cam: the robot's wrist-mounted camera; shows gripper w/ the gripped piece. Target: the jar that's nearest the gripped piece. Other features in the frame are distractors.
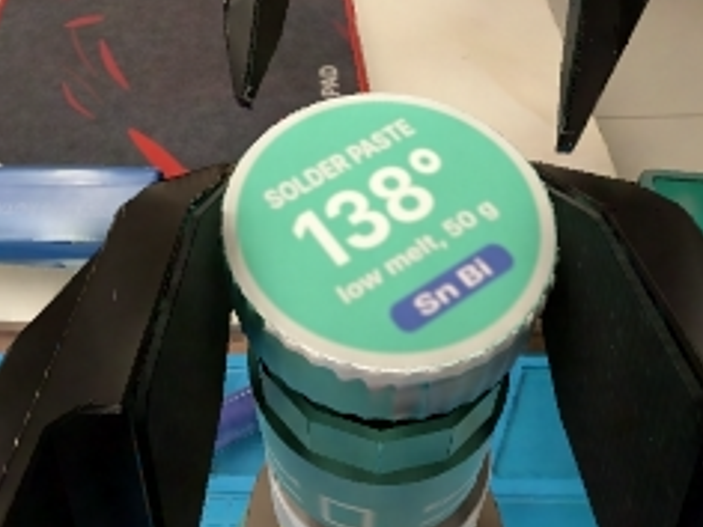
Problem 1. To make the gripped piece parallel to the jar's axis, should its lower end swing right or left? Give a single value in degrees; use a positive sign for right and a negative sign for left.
1

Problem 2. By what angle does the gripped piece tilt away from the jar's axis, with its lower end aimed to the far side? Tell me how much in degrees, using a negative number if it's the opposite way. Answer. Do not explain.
5

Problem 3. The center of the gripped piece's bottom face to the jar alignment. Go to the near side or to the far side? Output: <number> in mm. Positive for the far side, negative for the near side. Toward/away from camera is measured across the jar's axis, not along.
-3

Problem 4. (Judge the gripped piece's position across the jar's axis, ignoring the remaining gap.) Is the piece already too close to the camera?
No
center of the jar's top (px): (377, 314)
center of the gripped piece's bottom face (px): (380, 267)
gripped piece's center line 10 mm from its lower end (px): (384, 221)
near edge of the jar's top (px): (370, 442)
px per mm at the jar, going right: 8.0
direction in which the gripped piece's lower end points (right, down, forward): [0.07, 0.66, 0.74]
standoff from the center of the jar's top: 5 mm
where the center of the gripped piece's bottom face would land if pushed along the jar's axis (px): (379, 291)
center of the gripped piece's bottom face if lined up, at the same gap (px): (379, 290)
